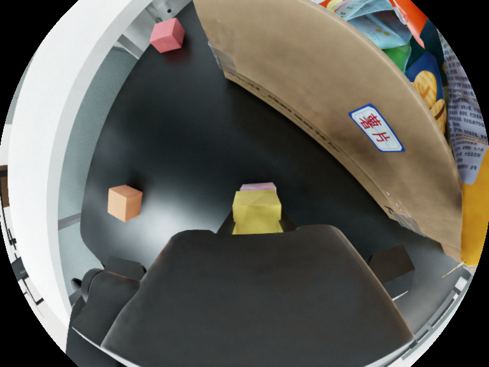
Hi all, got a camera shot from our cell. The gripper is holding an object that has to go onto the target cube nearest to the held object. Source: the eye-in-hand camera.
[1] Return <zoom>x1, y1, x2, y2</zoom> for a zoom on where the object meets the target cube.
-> <zoom>210, 160, 310, 260</zoom>
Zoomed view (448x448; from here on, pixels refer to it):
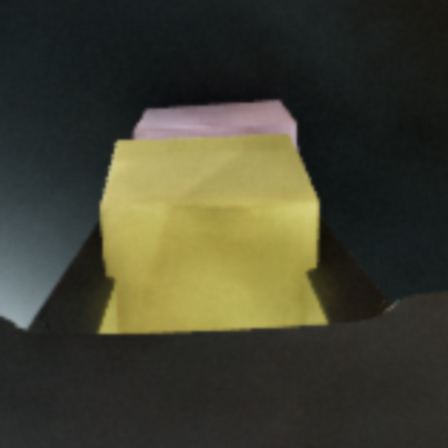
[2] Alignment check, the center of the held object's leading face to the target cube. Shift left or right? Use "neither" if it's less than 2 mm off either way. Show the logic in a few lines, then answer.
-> Leading end at (206, 214), target cube at (219, 205)
Gap along the axis ≈ 5.1 mm
Pushed straight on, it lands at (206, 208)
Its miss has a component of 13.4 px left
Scale that way ≈ 4.67 px/mm
Offset = 13.4 / 4.67 = 2.9 mm
Answer: right
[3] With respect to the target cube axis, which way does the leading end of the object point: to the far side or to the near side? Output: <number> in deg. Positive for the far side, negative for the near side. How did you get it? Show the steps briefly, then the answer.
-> If it were straight, the object would be seen about 16° from end-on
It's seen about 24° from end-on
Its rear end leans 24 - 16 = 8° to the far side, so its leading end points to the near side
Answer: -8
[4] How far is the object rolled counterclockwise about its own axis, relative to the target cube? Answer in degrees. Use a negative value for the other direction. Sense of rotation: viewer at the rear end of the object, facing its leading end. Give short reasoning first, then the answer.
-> Across its leading end, its midline runs from (122, 217) to (290, 210)
Matched to the target cube, that would run from (122, 219) to (290, 208)
So it's rolled about 2° clockwise
Answer: -2
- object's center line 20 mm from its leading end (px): (209, 258)
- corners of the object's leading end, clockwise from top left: (116, 138), (290, 132), (288, 283), (127, 288)
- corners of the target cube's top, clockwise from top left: (131, 129), (297, 118), (303, 277), (144, 287)
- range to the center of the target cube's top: 16.4 cm
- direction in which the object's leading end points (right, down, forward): [0.04, -0.27, 0.96]
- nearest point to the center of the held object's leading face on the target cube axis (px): (220, 211)
